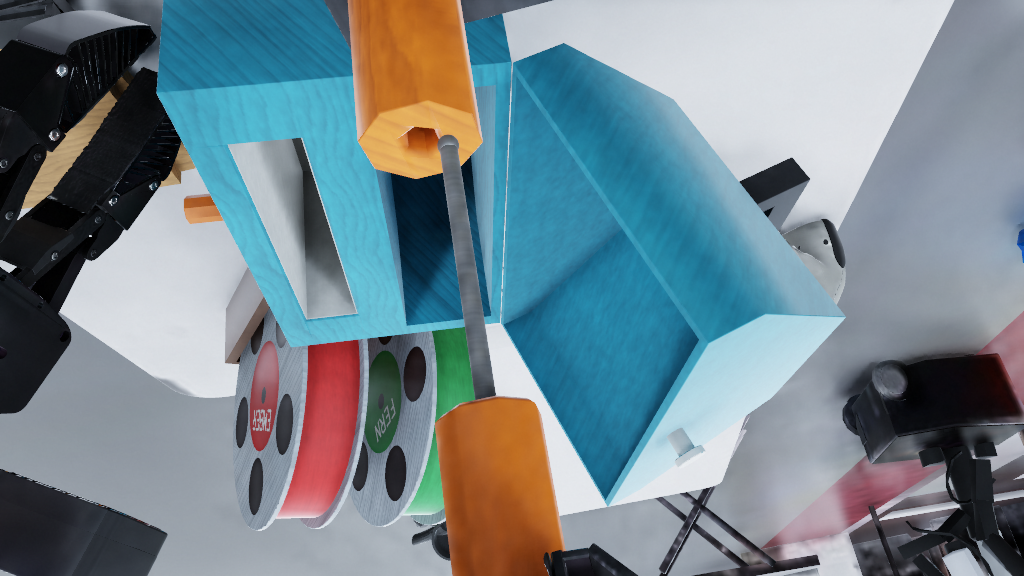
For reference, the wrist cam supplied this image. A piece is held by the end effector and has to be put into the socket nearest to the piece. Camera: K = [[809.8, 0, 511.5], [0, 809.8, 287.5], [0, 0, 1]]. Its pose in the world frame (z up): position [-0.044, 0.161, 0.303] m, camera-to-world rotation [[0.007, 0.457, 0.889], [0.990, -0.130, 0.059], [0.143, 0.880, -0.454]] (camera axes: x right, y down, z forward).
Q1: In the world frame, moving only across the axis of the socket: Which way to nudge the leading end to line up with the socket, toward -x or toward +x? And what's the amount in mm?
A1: 16.2 mm +x
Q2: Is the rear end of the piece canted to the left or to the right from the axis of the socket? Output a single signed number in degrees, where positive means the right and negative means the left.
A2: +1
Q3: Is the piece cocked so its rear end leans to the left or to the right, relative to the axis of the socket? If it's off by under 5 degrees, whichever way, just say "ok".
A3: ok
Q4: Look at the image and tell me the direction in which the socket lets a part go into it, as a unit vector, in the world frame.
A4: [0.00, 0.00, -1.00]
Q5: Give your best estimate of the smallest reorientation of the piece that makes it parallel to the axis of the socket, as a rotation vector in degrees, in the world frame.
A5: [1, 0, 0]
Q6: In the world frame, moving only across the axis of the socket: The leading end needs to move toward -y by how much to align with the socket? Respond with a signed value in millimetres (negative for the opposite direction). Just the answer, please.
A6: +4.8
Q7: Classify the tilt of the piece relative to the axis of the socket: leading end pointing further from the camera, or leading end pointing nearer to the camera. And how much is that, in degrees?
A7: 0 degrees
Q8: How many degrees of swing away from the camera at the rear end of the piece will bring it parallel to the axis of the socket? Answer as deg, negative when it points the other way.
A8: 0
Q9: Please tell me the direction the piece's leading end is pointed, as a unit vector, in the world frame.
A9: [0.00, -0.01, -1.00]
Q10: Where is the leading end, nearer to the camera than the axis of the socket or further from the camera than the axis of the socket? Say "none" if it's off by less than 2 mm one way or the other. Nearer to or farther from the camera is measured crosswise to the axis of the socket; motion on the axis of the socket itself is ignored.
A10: Nearer
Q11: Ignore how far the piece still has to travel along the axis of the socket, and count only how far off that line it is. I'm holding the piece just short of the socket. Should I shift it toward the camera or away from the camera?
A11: I should shift it away from the camera.
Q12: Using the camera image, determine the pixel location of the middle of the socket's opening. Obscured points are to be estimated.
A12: (421, 143)
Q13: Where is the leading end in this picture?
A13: (446, 136)
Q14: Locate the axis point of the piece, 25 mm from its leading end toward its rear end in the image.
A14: (466, 268)
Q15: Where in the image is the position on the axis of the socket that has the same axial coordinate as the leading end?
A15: (427, 195)
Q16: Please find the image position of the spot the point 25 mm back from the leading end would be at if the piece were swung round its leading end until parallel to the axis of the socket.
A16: (464, 268)
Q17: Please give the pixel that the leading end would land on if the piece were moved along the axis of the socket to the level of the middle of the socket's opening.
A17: (439, 81)
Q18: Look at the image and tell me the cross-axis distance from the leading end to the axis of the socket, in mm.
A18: 16.9
